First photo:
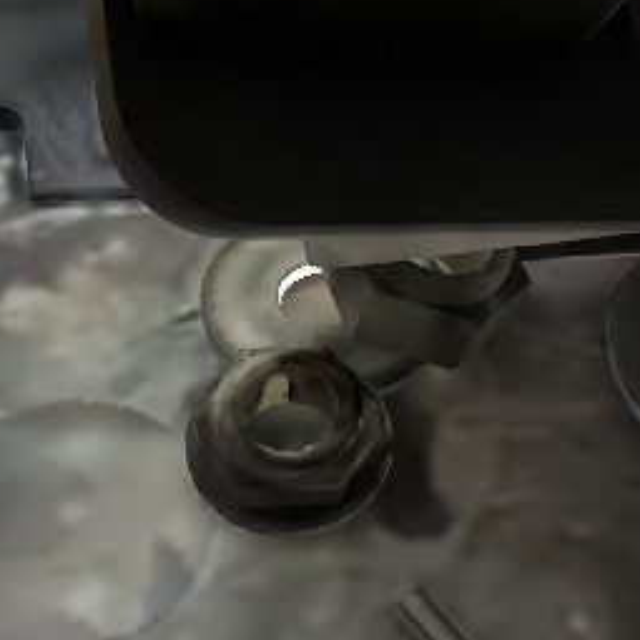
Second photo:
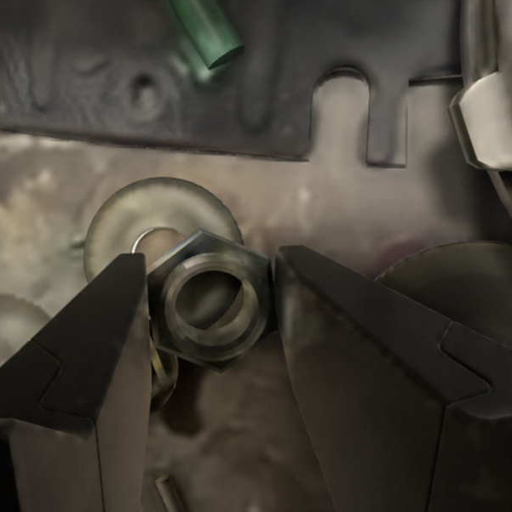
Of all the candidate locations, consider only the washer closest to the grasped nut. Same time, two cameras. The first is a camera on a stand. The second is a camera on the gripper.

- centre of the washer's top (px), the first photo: [326, 295]
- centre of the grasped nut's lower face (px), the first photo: [415, 289]
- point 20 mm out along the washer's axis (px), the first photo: [330, 168]
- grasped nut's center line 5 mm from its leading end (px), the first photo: [427, 260]
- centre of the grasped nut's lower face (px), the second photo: [208, 295]
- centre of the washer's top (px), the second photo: [161, 259]
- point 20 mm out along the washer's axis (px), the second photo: [138, 271]
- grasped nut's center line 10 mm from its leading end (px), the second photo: [213, 308]
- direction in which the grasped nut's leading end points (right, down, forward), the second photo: [0.03, -0.13, 0.99]
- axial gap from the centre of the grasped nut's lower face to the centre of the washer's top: 5 mm
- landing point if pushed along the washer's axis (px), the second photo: [211, 291]
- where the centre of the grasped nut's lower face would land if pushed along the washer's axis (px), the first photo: [411, 320]
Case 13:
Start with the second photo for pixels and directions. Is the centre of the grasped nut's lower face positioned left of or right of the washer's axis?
right
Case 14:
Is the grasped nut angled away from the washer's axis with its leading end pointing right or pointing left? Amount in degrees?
left, 11°
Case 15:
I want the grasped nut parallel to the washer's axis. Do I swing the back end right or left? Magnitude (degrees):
left, 11°
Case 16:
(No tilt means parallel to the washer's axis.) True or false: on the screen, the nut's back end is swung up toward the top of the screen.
False
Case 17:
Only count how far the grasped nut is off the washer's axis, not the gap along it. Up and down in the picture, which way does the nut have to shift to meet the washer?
Up
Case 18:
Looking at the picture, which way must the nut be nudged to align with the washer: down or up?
Up
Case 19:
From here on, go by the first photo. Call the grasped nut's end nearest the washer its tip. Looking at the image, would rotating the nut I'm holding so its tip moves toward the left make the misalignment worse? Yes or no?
Yes
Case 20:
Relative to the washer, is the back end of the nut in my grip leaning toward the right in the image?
Yes
